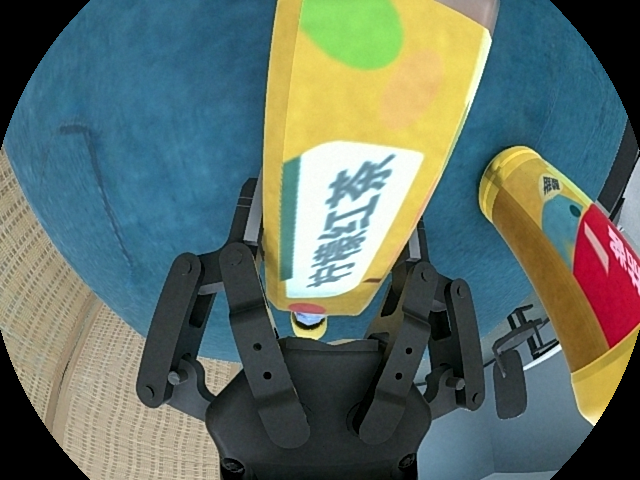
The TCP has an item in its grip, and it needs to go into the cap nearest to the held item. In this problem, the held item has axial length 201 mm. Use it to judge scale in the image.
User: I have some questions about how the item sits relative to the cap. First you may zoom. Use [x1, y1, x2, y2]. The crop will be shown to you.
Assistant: [250, 230, 370, 350]
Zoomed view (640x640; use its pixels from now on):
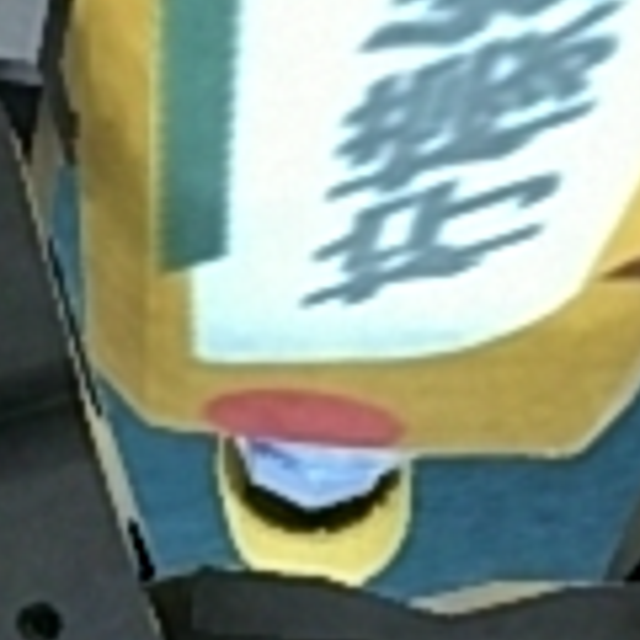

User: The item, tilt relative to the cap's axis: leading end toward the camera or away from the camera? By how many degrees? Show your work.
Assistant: Leading end at (314, 434)
50 mm back along its center line: (364, 235)
If it were straight, that would be at (297, 217)
The difference has a component of 18.6 px toward the camera
At about 6.85 px/mm, that's 18.6 / 6.85 = 2.7 mm
Its rear end leans asin(2.7 / 50) = 3° that way, so its leading end points away from the camera
Answer: 3 degrees away

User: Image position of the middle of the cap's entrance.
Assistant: (313, 453)

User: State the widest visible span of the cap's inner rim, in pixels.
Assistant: 171

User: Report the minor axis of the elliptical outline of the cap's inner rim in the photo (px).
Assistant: 145

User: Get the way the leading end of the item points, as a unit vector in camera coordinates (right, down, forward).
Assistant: [-0.15, 0.70, 0.70]

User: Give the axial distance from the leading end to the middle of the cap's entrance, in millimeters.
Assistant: 4.6

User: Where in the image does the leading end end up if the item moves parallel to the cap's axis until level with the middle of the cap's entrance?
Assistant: (315, 449)
